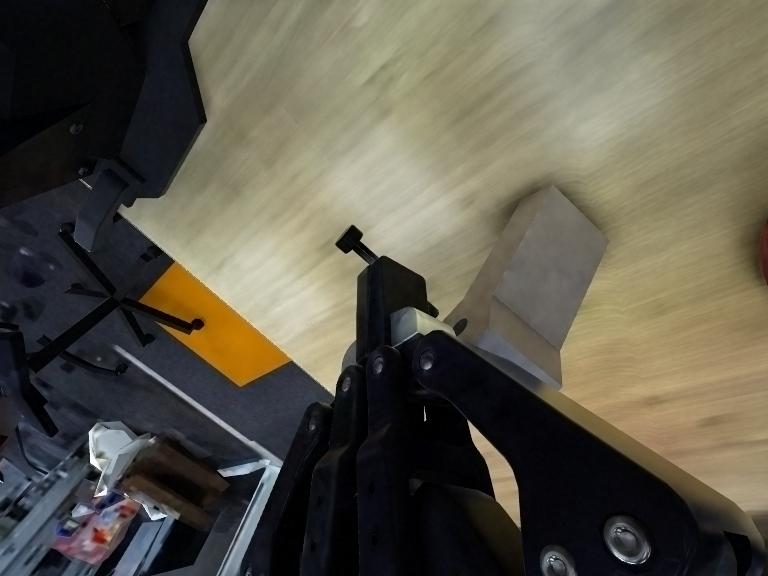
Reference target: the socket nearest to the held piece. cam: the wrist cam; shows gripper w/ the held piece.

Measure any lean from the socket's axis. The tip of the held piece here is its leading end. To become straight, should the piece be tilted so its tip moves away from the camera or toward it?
It should be tilted so its tip moves toward the camera.

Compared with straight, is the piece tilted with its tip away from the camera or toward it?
It's tilted with its tip away from the camera.

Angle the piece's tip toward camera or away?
toward

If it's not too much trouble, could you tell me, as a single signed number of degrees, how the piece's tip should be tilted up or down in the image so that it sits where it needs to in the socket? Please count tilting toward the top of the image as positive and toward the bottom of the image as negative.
+3°

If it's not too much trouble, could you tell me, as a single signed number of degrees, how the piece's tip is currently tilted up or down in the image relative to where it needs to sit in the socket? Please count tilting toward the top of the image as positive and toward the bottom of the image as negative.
-3°

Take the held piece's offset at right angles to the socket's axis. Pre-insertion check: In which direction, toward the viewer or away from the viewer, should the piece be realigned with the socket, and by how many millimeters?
Away from the viewer, 4.8 mm

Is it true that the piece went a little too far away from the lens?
No

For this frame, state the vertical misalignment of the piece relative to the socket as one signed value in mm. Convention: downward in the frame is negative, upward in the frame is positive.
-1.8 mm

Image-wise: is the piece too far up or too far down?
Too far down
